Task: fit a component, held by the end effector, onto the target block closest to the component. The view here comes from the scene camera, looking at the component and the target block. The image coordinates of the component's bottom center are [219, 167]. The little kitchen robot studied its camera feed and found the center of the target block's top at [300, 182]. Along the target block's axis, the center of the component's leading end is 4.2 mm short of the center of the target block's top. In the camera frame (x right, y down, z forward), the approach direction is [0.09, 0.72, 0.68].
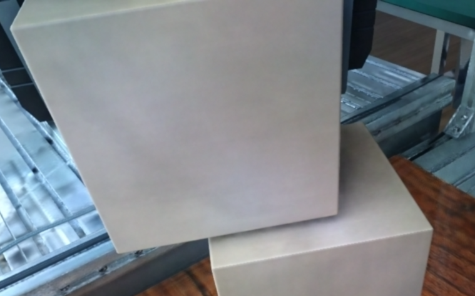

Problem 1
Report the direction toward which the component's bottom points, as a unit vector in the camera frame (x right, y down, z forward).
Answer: [0.09, 0.68, 0.73]

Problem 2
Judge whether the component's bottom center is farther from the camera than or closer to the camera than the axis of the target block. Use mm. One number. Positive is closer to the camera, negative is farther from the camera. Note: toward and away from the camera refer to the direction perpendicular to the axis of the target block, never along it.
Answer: -7

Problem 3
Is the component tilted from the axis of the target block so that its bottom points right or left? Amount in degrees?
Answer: 1° right

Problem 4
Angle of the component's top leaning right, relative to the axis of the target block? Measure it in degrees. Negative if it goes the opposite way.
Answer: -1

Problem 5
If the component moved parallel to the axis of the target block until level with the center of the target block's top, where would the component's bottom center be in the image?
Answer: [221, 178]

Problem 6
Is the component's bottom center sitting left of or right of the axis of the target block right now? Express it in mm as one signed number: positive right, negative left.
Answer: -24

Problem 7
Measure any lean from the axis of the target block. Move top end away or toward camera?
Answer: away

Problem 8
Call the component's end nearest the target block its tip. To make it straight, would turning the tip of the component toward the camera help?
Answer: Yes

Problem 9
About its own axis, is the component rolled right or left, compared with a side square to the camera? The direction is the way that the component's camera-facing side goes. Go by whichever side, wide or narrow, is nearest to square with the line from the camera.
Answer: left

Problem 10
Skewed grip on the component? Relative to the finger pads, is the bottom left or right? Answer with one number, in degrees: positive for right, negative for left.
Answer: 0

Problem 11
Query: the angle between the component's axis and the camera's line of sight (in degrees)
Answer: 54

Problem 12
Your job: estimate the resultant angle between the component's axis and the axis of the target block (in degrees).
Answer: 4
